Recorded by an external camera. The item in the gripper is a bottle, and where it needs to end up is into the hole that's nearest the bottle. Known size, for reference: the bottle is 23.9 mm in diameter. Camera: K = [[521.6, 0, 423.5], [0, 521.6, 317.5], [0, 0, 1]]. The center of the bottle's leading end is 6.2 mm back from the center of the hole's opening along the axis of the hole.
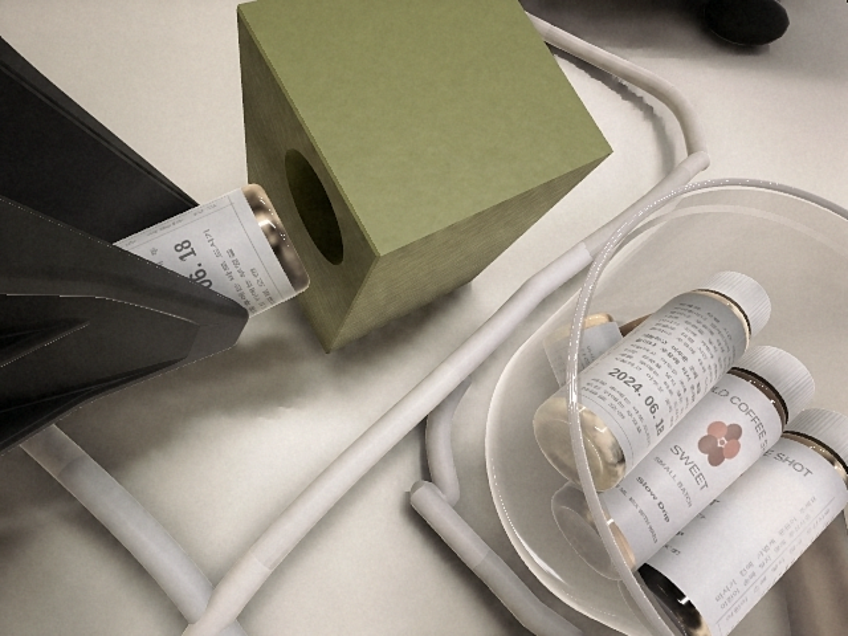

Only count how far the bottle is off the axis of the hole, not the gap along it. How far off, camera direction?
4 mm too far from the camera.

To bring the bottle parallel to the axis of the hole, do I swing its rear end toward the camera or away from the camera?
Toward

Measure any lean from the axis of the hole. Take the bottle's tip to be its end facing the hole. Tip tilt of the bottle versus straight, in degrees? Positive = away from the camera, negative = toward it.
-11°

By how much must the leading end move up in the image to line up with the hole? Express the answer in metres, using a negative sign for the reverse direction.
0.003

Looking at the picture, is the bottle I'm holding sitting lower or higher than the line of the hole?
lower

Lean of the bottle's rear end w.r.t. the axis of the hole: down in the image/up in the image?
Down

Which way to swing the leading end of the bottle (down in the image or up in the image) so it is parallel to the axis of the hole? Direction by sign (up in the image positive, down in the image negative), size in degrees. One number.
-3

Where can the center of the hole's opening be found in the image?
(313, 209)

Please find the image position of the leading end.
(286, 234)

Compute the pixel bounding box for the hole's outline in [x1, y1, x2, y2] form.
[284, 148, 343, 265]

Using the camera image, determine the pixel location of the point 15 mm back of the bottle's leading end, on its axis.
(218, 266)

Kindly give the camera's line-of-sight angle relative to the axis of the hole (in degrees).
74°

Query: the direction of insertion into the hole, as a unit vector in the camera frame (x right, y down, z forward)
[0.82, -0.43, 0.37]

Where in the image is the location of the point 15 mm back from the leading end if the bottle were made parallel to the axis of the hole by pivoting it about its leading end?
(216, 262)

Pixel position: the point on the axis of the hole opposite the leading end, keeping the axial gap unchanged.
(284, 220)

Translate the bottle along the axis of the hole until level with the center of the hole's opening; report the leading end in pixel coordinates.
(314, 223)
